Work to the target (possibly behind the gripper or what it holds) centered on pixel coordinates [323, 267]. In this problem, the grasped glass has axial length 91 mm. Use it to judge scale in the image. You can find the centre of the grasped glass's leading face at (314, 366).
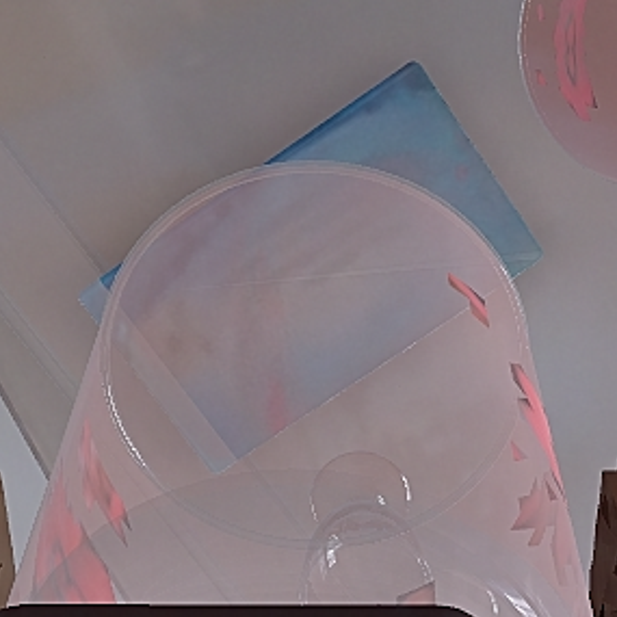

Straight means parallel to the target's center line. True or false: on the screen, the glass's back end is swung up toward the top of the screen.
False
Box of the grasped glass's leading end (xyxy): [99, 160, 528, 544]
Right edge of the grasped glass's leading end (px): (529, 365)
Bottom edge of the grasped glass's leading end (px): (316, 546)
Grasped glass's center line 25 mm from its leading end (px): (311, 446)
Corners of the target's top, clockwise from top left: (96, 278), (416, 55), (549, 256), (237, 464)
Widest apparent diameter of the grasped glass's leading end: 429 px
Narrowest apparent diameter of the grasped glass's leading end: 384 px
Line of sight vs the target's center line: 11°
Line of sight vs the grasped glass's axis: 26°
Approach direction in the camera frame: [-0.02, -0.22, 0.98]
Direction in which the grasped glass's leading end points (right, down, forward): [-0.01, -0.39, 0.92]

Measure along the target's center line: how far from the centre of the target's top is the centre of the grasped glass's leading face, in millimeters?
Hard to tell when looking along the axis: probably 70 to 97 mm. A side view would settle it.
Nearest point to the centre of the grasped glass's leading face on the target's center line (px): (320, 364)
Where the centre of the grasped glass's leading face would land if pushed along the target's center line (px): (319, 269)
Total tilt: 10°
